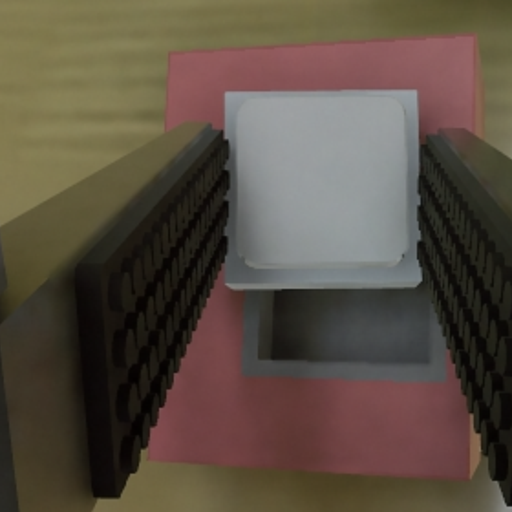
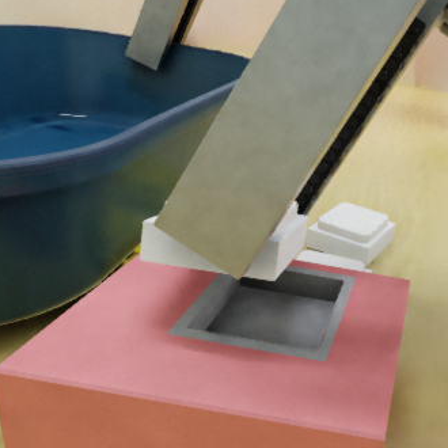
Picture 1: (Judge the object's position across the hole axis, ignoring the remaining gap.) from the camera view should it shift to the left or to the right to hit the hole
to the right
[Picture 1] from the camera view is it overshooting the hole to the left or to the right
to the left
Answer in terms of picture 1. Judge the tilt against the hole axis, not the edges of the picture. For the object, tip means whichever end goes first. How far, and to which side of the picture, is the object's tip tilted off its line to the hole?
13.4° to the left
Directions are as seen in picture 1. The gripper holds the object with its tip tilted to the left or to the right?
The tip is tilted to the left.
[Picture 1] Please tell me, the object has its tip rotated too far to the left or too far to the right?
Too far to the left.
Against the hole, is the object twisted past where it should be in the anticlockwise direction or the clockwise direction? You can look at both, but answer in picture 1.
anticlockwise
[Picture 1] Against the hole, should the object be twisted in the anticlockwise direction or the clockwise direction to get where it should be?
clockwise
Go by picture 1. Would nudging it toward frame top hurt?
Yes
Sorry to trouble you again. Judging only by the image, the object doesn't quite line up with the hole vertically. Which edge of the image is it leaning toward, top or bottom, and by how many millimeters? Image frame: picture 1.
Top, 11.7 mm
